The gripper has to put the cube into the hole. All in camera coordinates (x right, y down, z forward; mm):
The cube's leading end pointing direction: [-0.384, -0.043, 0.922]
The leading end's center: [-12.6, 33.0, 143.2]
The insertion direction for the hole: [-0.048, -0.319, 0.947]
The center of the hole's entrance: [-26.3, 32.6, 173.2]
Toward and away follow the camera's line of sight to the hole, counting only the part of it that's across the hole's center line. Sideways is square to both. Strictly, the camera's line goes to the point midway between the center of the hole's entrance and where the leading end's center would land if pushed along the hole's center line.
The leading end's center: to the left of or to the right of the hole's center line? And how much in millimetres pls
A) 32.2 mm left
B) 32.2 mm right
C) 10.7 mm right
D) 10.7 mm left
C
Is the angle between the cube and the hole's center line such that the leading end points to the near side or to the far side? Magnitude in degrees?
Far side, 18°
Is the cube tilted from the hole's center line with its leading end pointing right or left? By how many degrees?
Left, 17°
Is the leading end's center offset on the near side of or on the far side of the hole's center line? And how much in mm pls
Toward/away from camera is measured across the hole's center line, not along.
Near side, 11.0 mm
